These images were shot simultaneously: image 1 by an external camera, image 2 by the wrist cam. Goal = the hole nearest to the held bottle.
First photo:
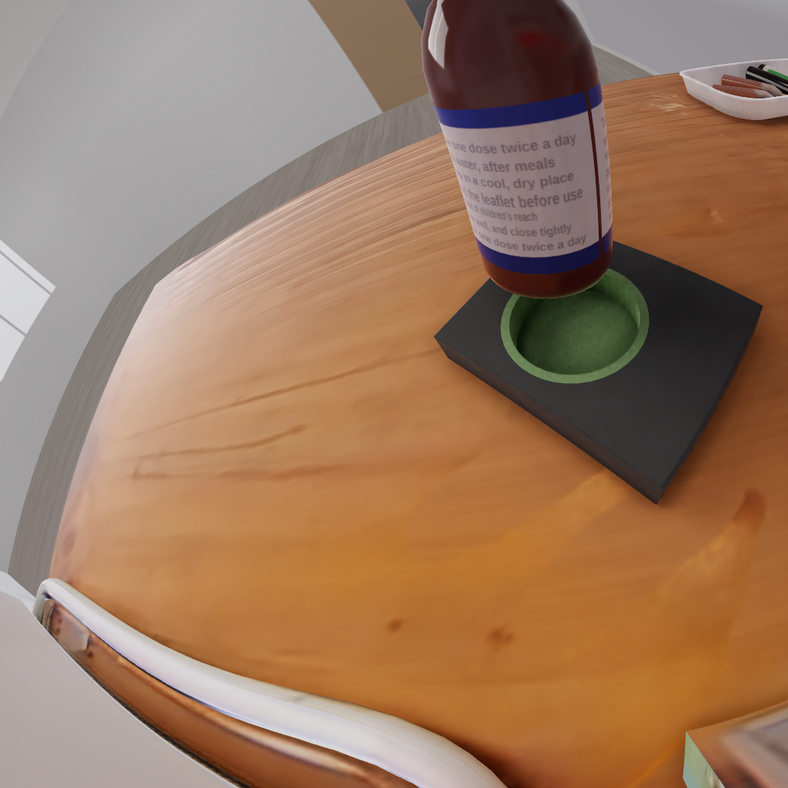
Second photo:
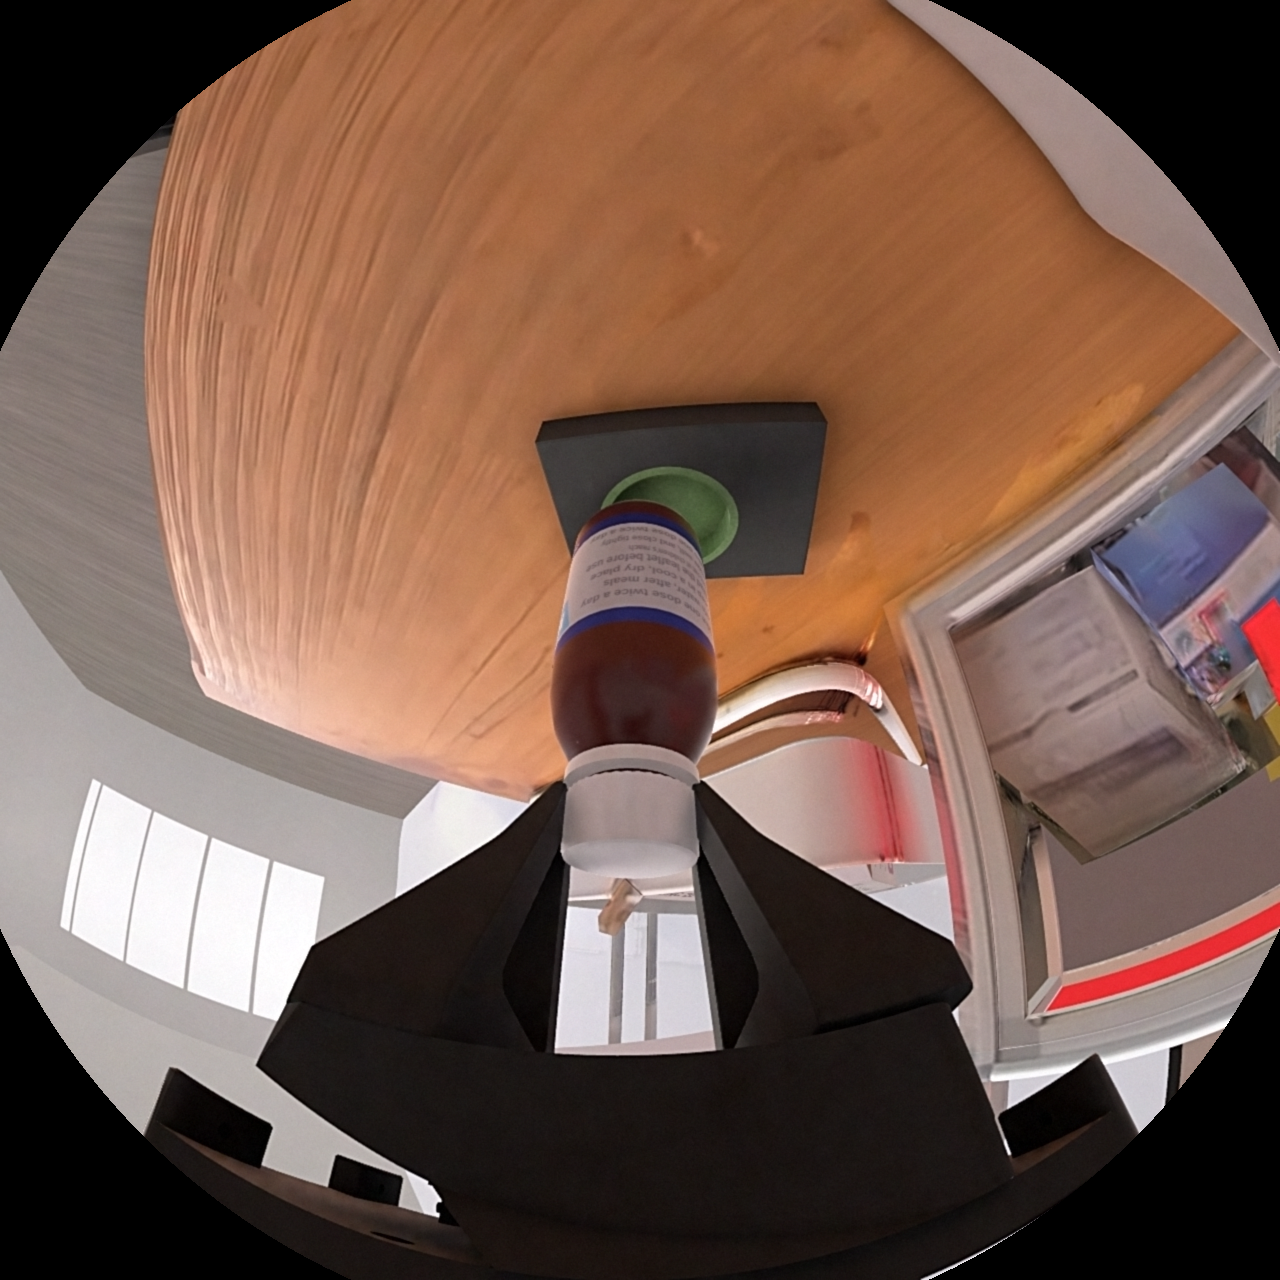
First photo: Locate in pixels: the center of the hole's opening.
[573, 316]
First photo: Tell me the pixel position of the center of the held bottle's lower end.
[547, 260]
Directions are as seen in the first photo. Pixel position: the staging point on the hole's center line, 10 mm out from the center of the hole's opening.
[569, 297]
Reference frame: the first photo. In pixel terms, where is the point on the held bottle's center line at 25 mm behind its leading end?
[538, 196]
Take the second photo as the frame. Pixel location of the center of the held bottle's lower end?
[638, 548]
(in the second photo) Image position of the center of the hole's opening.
[668, 523]
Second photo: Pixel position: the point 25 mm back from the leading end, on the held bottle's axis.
[636, 593]
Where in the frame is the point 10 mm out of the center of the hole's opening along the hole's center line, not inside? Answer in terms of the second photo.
[669, 541]
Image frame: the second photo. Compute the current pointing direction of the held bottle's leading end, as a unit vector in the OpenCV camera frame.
[0.01, -0.72, 0.69]
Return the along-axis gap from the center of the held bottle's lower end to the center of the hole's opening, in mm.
18.3
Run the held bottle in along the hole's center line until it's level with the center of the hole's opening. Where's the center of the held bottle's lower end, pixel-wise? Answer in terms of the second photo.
[639, 516]
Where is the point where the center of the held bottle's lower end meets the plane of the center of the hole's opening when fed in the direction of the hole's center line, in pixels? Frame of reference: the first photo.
[557, 296]
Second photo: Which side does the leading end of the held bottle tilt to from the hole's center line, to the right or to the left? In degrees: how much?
1° left
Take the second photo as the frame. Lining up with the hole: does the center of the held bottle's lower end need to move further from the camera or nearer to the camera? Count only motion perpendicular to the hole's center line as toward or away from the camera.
further
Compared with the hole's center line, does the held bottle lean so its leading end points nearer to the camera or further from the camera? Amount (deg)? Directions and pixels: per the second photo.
8° further
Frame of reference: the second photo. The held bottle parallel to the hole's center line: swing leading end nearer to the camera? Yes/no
yes
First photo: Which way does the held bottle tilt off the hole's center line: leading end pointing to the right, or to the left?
left
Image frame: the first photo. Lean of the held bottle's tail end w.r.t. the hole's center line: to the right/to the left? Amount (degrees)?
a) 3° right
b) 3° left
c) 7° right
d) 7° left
c
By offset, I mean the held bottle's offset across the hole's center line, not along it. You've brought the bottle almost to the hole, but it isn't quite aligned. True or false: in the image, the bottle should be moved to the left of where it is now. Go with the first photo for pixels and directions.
False
